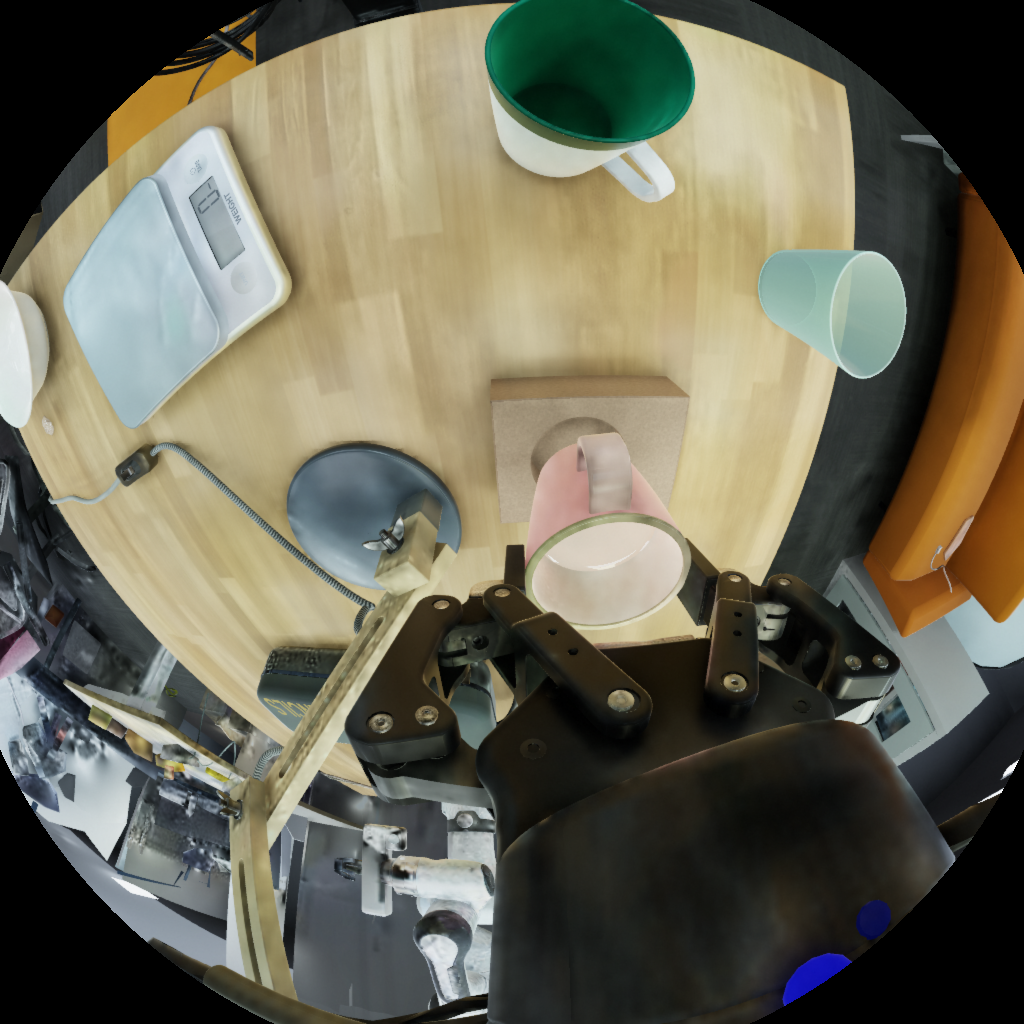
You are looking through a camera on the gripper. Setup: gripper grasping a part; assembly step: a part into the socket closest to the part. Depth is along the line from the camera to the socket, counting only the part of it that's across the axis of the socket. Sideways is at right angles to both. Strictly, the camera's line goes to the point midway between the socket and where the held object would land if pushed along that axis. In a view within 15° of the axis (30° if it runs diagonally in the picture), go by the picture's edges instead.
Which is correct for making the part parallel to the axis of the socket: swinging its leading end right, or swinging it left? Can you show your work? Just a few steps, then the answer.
Leading end at x=585, y=483
50 mm back along its center line: x=602, y=552
If it were straight, that would be at x=608, y=550
The difference has a component of 6.1 px left
At about 2.42 px/mm, that's 6.1 / 2.42 = 2.5 mm
Its rear end leans asin(2.5 / 50) = 3° that way, so its leading end points right
Final answer: Left
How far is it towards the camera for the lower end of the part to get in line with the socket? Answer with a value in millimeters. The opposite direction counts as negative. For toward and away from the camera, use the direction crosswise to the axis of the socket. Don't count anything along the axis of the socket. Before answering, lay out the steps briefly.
Leading end at x=585, y=483, socket at x=579, y=462
Gap along the axis ≈ 40.1 mm
Pushed straight in, it lands at x=572, y=446
Its miss has a component of 17.3 px closer to the camera
Scale that way ≈ 1.42 px/mm
Offset = 17.3 / 1.42 = 12.2 mm
Final answer: -12.2
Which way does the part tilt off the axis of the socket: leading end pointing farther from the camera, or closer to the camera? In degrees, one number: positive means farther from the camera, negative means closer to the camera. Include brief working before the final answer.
If it were straight, the part would be seen about 36° from end-on
It's seen about 36° from end-on
Its rear end leans 36 - 36 = 0°
Final answer: 0
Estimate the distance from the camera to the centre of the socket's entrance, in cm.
24.0 cm
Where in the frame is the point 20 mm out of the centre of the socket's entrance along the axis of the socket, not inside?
x=586, y=479
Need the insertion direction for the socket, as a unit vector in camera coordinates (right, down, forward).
[-0.04, -0.61, 0.79]
